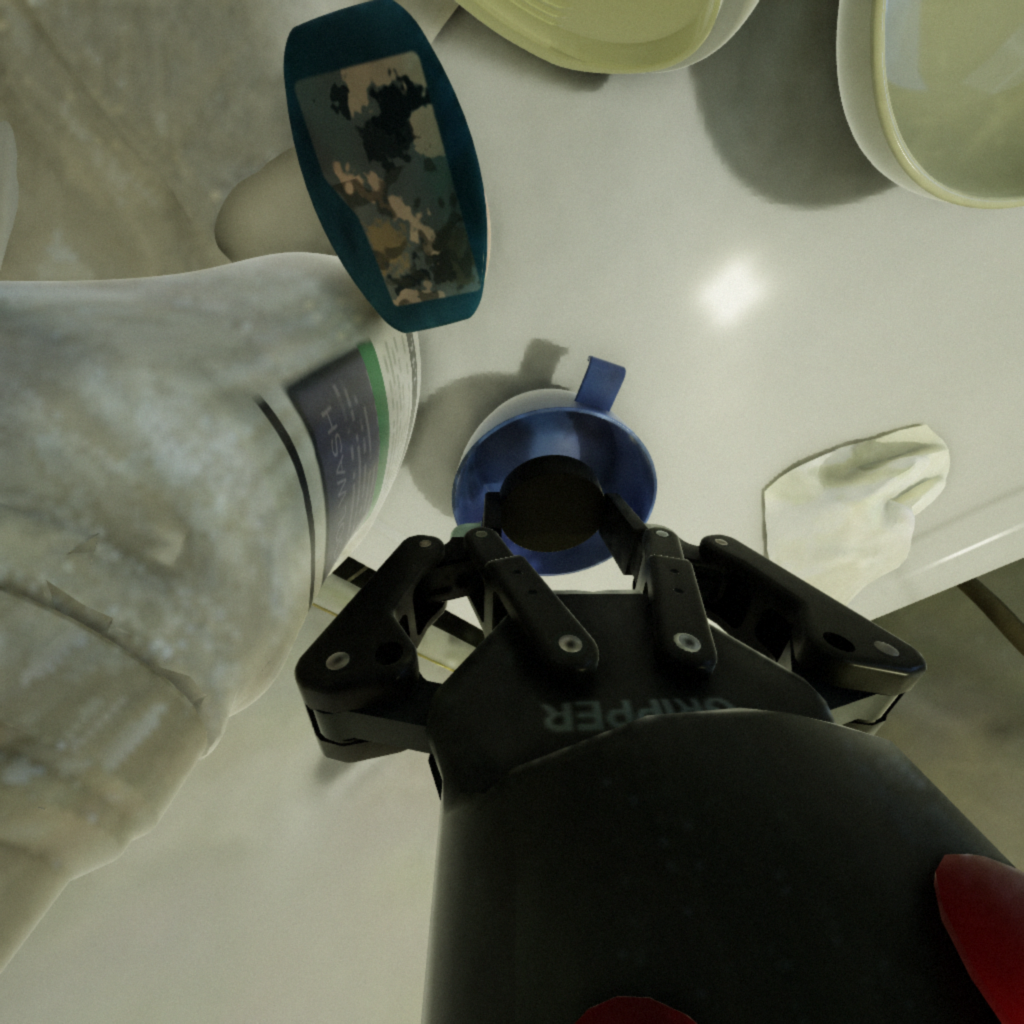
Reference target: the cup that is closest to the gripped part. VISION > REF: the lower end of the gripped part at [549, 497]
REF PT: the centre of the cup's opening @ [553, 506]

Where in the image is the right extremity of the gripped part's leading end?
[599, 487]
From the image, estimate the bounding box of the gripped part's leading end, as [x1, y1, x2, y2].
[499, 454, 599, 532]
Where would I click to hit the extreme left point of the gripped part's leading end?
[500, 506]
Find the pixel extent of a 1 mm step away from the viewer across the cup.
1.6
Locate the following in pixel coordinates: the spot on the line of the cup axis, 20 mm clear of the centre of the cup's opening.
[557, 530]
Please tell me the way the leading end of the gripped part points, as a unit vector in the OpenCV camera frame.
[-0.04, -0.67, 0.74]
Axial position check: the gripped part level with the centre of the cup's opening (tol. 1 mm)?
No
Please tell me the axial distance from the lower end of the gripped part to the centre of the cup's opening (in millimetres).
7.2
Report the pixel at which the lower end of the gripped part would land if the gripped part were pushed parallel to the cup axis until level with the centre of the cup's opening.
[547, 489]
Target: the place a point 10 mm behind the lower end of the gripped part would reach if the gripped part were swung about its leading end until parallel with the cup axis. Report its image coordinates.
[551, 509]
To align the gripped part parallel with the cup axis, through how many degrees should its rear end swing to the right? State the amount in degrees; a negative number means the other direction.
-1
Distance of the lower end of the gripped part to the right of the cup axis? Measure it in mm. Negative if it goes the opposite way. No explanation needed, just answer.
-1.2
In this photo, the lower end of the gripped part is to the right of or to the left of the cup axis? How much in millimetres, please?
1.2 mm left
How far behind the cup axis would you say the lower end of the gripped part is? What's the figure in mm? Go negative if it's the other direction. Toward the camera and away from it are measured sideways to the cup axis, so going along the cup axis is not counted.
-10.9
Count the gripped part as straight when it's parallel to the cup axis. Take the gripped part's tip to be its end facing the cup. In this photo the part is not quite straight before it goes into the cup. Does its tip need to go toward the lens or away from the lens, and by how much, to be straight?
Away from the lens, 6°
